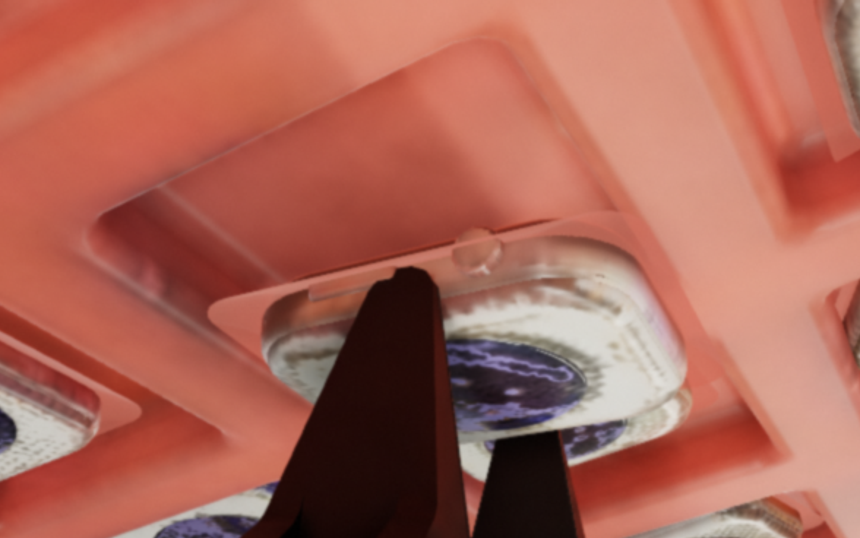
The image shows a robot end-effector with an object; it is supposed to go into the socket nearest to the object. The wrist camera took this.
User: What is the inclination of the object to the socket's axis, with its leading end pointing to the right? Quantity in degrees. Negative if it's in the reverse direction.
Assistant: 7
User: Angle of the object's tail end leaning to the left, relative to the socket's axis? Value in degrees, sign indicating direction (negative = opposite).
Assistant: 7
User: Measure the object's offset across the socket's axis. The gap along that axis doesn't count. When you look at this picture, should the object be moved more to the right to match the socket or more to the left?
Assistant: left
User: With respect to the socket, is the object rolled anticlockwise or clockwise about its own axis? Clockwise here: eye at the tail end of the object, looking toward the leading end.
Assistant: clockwise
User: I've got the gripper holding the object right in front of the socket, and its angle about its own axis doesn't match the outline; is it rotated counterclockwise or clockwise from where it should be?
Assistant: It's rotated 3° clockwise from where it should be.
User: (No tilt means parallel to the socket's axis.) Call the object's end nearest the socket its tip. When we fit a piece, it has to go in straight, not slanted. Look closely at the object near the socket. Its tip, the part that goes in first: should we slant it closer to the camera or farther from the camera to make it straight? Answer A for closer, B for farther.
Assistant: B
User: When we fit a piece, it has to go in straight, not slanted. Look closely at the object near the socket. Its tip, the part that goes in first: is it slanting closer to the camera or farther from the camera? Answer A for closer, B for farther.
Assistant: A
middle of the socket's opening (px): (396, 261)
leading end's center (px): (476, 315)
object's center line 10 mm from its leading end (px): (477, 390)
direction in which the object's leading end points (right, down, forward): [0.02, -0.87, 0.49]
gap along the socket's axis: 9.7 mm
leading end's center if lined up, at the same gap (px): (402, 326)
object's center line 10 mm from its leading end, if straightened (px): (487, 387)
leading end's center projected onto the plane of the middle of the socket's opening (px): (466, 251)
